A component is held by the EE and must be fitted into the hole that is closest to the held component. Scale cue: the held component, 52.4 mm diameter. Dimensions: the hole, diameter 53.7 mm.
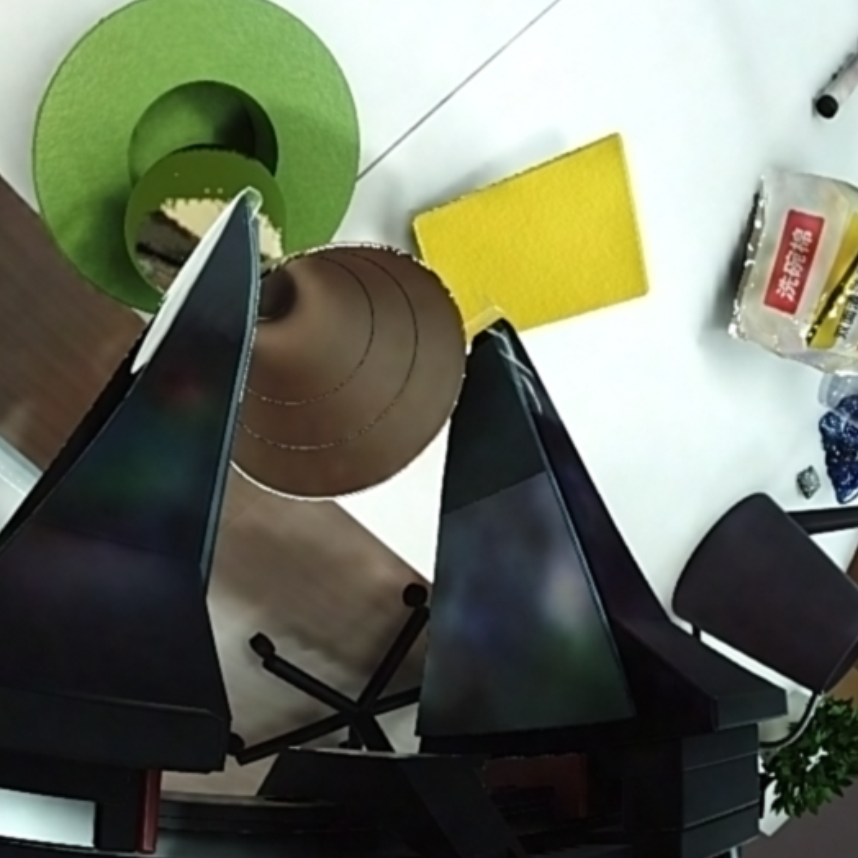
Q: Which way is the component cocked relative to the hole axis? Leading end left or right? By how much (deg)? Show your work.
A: Leading end at [206, 225]
50 mm back along its center line: [240, 263]
If it were straight, that would be at [251, 272]
The difference has a component of 11.1 px left
At about 3.84 px/mm, that's 11.1 / 3.84 = 2.9 mm
Its rear end leans asin(2.9 / 50) = 3° that way, so its leading end points right
Final answer: 3 degrees right
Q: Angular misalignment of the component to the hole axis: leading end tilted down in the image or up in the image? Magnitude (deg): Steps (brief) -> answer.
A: Leading end at [206, 225]
50 mm back along its center line: [240, 263]
If it were straight, that would be at [251, 272]
The difference has a component of 9.7 px up in the image
At about 3.78 px/mm, that's 9.7 / 3.78 = 2.6 mm
Its rear end leans asin(2.6 / 50) = 3° that way, so its leading end points down in the image
Final answer: 3 degrees down
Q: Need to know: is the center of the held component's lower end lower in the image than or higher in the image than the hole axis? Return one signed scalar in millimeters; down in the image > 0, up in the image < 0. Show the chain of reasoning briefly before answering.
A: Leading end at [206, 225], hole at [204, 157]
Gap along the axis ≈ 25.2 mm
Pushed straight in, it lands at [190, 208]
Its miss has a component of 49.6 px down in the image
Scale that way ≈ 2.81 px/mm
Offset = 49.6 / 2.81 = 17.7 mm
Final answer: 17.7
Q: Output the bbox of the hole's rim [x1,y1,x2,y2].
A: [128, 81, 277, 232]
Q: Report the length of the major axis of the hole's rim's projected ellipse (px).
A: 155
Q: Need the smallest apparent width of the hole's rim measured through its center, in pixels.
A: 147
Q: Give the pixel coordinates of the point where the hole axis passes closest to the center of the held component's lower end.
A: [222, 169]
